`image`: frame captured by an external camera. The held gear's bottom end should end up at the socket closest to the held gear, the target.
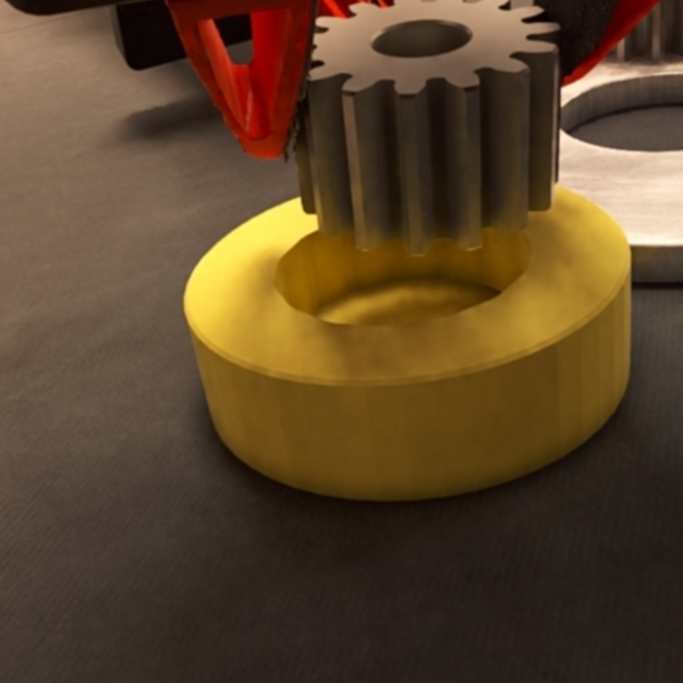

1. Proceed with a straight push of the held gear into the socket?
No. Swing the held gear's rear end 2.7 degrees left and 4.4 degrees away from the camera, pivoting on its bottom. Move the held gear 5.7 mm left and 5.6 mm towards the camera. Then push it straight in.
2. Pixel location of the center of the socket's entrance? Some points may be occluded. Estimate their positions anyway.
(400, 259)
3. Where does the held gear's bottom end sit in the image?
(428, 190)
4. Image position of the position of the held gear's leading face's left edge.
(301, 201)
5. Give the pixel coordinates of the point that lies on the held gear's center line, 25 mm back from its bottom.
(420, 43)
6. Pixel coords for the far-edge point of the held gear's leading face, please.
(420, 135)
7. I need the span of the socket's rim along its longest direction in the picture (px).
261 px
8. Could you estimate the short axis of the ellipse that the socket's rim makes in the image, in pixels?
118 px
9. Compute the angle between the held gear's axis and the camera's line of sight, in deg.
62.1 degrees
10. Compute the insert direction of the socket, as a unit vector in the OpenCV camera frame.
[0.15, 0.83, 0.54]
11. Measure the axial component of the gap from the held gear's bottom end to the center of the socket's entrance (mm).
9.2 mm
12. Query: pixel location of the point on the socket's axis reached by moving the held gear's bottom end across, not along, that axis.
(394, 208)
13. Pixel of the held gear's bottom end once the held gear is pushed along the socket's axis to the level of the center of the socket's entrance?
(433, 240)
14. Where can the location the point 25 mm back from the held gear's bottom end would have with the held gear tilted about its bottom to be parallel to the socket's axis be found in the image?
(412, 40)
